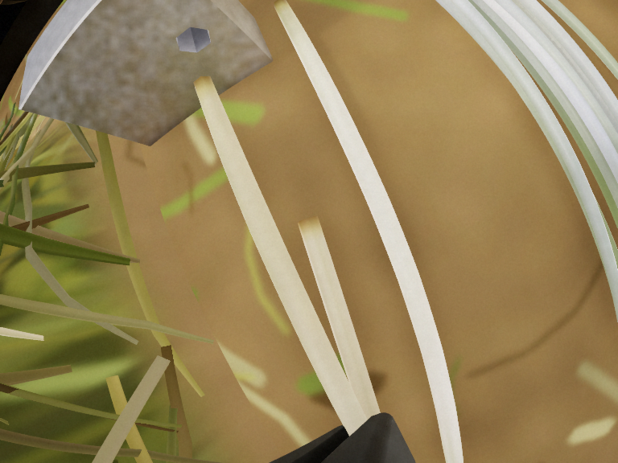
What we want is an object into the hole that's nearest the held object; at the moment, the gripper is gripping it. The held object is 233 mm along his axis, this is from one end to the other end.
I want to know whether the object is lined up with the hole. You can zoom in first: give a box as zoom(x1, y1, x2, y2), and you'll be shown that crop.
zoom(90, 0, 290, 200)
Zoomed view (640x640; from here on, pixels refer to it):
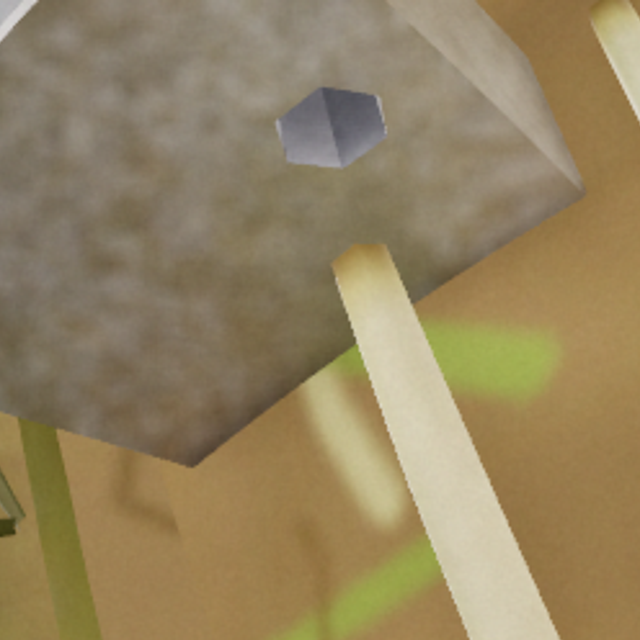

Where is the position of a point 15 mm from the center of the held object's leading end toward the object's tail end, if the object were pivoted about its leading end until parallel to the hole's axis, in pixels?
[412, 450]

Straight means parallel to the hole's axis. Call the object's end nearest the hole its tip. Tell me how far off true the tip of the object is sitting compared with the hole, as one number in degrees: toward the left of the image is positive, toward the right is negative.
6°

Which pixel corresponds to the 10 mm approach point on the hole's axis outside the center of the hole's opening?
[357, 226]

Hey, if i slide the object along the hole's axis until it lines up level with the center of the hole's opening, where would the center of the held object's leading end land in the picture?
[331, 151]

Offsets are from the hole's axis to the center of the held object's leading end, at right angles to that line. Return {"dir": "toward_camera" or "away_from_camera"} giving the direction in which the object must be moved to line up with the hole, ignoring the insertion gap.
{"dir": "toward_camera"}

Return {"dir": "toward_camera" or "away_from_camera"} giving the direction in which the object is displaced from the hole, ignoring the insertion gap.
{"dir": "away_from_camera"}

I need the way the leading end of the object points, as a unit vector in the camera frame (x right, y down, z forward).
[-0.44, -0.89, 0.11]

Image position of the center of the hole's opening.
[332, 129]

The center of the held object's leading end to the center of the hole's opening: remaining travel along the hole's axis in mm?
11.3 mm

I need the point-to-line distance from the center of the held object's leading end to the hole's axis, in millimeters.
2.2 mm
